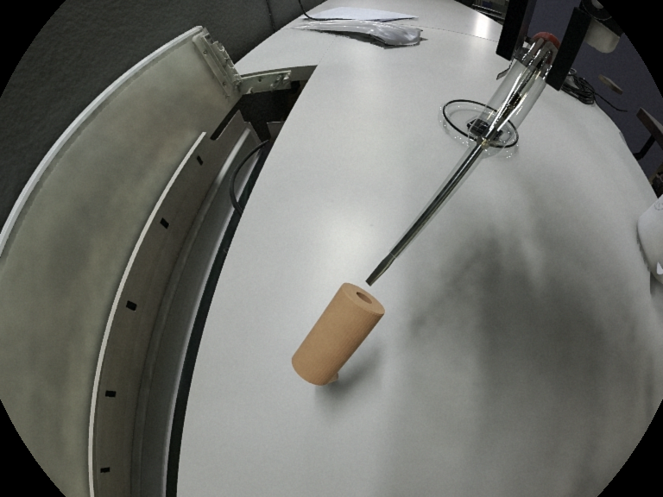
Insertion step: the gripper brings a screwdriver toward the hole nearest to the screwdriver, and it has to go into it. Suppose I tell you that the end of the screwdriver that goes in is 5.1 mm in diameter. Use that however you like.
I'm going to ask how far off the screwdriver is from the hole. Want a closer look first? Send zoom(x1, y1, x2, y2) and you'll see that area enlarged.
zoom(320, 200, 440, 320)
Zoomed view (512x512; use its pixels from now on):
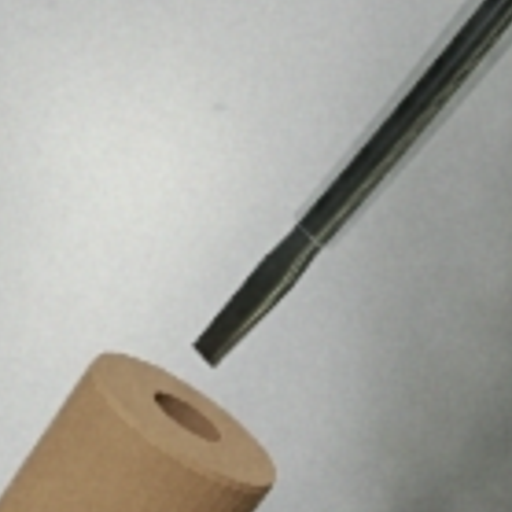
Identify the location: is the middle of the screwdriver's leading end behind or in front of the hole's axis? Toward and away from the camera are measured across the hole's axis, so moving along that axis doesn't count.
behind
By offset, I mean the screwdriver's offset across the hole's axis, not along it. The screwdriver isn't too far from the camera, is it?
Yes, it is.
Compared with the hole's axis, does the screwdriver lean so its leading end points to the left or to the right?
left
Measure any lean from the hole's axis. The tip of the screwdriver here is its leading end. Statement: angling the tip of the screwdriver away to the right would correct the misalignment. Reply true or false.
true
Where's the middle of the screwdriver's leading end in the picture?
[202, 357]
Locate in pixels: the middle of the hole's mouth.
[187, 416]
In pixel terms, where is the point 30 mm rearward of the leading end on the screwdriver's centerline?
[443, 76]
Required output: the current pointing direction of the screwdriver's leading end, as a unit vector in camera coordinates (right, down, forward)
[-0.61, 0.75, 0.24]
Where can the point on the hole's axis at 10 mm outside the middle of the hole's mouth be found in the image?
[262, 308]
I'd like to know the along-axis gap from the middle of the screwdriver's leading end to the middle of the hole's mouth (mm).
2 mm
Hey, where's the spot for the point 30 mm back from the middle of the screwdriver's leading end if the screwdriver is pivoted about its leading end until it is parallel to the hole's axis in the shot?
[404, 49]
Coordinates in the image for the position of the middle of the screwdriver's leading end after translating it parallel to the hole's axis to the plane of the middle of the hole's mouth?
[186, 380]
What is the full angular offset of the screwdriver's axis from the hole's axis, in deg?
7°
